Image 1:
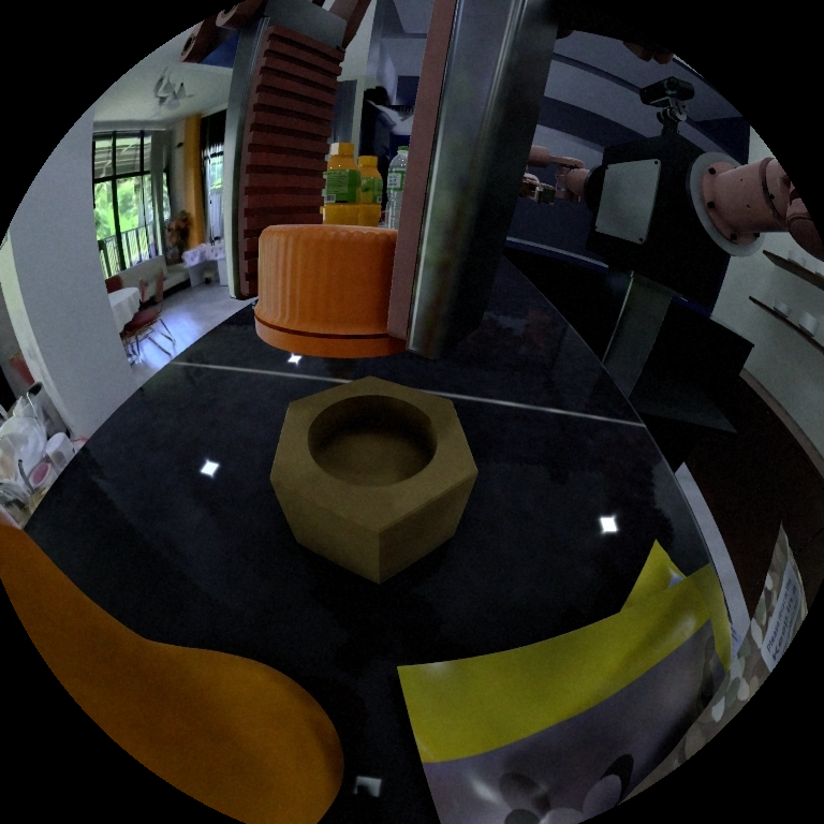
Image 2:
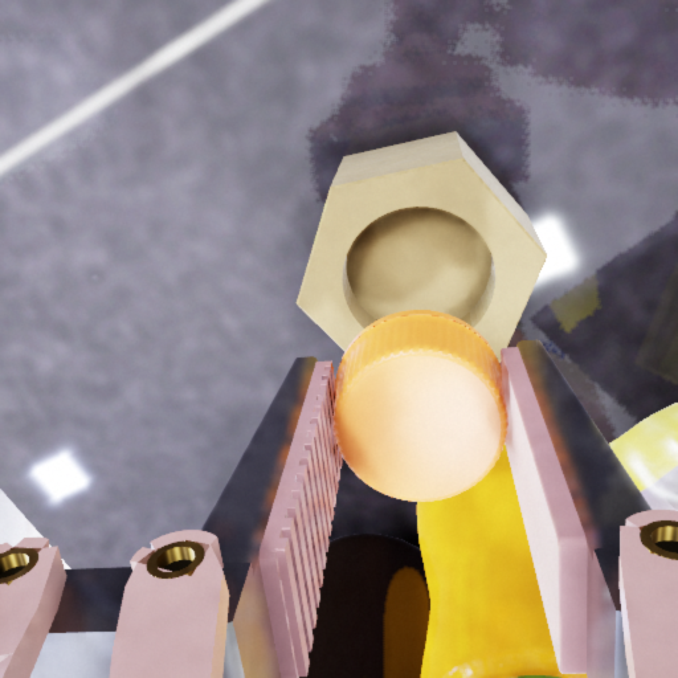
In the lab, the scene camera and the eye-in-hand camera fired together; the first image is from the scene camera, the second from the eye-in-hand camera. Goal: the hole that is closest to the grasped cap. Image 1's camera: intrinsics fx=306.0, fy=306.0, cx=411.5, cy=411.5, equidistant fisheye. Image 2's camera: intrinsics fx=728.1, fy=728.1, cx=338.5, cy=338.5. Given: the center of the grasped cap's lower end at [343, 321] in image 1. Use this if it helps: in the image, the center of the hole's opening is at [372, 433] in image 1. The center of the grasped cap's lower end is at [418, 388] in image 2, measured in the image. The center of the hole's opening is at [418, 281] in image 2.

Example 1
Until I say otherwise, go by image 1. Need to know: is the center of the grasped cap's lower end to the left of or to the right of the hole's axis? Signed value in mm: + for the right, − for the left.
-6.0

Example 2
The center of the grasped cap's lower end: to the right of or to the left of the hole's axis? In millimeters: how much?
left, 6.0 mm

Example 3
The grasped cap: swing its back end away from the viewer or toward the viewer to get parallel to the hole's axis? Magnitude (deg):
toward, 4 degrees

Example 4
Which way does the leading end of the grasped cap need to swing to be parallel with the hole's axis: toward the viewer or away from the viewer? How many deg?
away, 4 degrees

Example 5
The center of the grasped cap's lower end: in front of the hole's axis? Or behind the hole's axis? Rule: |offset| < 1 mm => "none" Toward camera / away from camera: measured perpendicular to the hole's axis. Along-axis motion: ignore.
in front

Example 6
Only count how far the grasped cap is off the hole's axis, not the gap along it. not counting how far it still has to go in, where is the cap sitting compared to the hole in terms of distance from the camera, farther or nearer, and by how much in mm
nearer, 6.8 mm

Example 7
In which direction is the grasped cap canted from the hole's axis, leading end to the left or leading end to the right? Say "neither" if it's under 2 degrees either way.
left

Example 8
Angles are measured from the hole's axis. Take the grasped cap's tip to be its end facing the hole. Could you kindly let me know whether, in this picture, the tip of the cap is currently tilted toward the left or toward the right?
The tip is tilted toward the left.
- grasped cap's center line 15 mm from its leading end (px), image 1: [349, 240]
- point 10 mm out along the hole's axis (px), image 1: [372, 403]
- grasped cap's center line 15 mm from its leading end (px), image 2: [419, 423]
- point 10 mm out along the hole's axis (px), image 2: [418, 297]
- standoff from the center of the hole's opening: 34.5 mm
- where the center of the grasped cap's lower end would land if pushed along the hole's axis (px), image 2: [418, 317]
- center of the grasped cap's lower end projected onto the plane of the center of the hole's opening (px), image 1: [350, 452]
